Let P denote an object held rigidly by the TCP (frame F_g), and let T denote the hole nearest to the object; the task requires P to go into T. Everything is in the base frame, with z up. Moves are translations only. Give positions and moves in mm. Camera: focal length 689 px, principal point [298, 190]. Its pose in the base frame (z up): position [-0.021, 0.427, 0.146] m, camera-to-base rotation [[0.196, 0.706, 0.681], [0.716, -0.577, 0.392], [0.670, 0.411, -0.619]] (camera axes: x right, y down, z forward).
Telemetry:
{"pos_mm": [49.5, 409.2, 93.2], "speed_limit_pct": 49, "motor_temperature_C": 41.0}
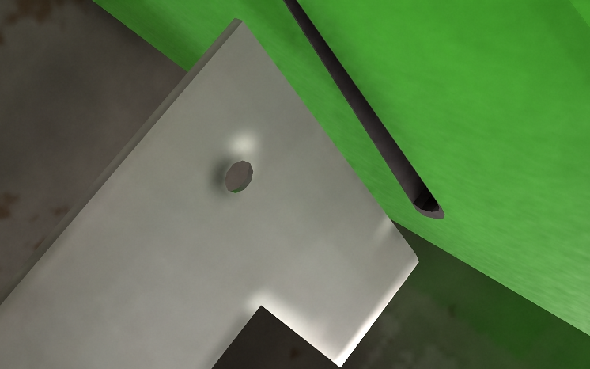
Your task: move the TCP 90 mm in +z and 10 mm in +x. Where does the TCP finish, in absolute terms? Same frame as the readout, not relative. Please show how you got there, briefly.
Now at [49.5, 409.2, 93.2]
Move by [10.0, 0.0, 90.0]
x: 49.5 + 10.0 = 59.5
y: 409.2 + 0.0 = 409.2
z: 93.2 + 90.0 = 183.2
Final answer: [59.5, 409.2, 183.2]

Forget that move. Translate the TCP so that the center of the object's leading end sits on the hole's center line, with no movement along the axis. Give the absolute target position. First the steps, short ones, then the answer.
Now at [49.5, 409.2, 93.2]
Move by [7.8, 2.8, -8.3]
x: 49.5 + 7.8 = 57.3
y: 409.2 + 2.8 = 412.0
z: 93.2 - 8.3 = 84.9
Final answer: [57.3, 412.0, 84.9]
